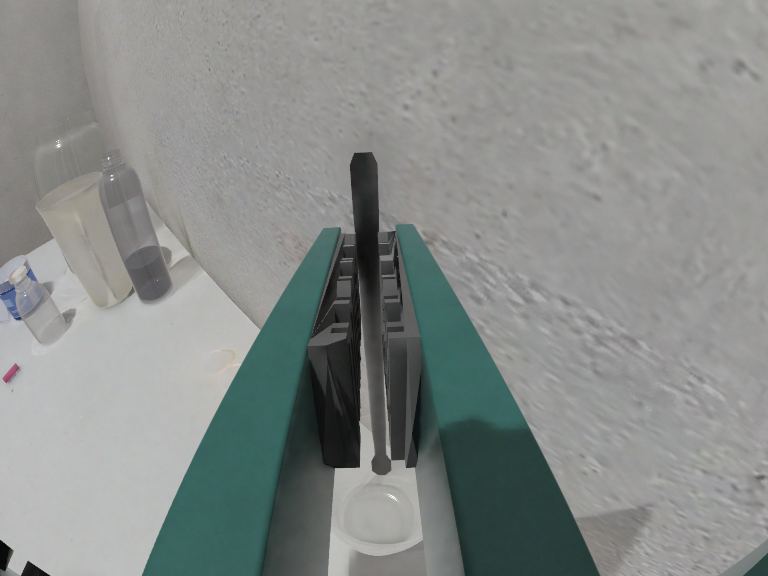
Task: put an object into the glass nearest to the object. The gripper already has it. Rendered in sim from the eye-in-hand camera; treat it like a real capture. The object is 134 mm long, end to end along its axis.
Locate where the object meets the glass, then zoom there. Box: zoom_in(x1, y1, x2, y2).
zoom_in(260, 316, 520, 576)
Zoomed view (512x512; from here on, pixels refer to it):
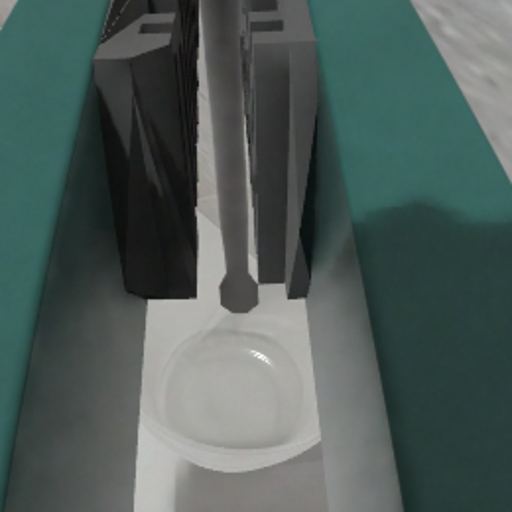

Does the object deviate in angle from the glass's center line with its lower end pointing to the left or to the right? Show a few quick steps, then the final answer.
Lower end at [240, 312]
50 mm back along its center line: [231, 186]
If it were straight, that would be at [248, 216]
The difference has a component of 19.6 px to the left
At about 5.8 px/mm, that's 19.6 / 5.8 = 3.4 mm
Its top leans asin(3.4 / 50) = 4° that way, so its lower end points to the right
Final answer: right

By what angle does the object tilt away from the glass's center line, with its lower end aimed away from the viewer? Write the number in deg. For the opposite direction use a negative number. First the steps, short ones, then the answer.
Lower end at [240, 312]
50 mm back along its center line: [231, 186]
If it were straight, that would be at [248, 216]
The difference has a component of 29.9 px away from the viewer
At about 4.96 px/mm, that's 29.9 / 4.96 = 6.0 mm
Its top leans asin(6.0 / 50) = 7° that way, so its lower end points toward the viewer
Final answer: -7
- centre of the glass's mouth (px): [244, 315]
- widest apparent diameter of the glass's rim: 280 px
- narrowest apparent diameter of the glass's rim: 250 px
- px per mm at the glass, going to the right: 4.3
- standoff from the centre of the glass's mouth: 2.2 mm
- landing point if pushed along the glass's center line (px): [240, 315]
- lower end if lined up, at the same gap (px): [245, 312]
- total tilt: 8 degrees
